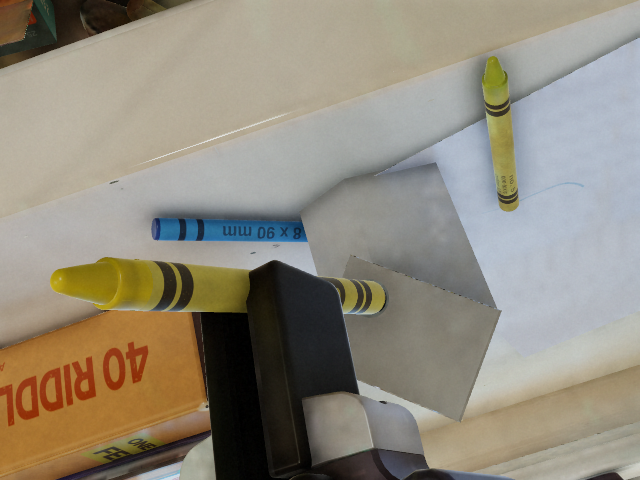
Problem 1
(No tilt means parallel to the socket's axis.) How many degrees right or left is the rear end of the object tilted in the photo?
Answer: 21° left.
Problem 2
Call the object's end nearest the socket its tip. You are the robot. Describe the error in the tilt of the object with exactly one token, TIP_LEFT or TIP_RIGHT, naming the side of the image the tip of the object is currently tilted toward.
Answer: TIP_RIGHT
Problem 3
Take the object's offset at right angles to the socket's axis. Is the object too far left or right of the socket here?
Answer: right
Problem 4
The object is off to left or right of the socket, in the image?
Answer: Right
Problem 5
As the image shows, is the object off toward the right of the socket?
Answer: Yes
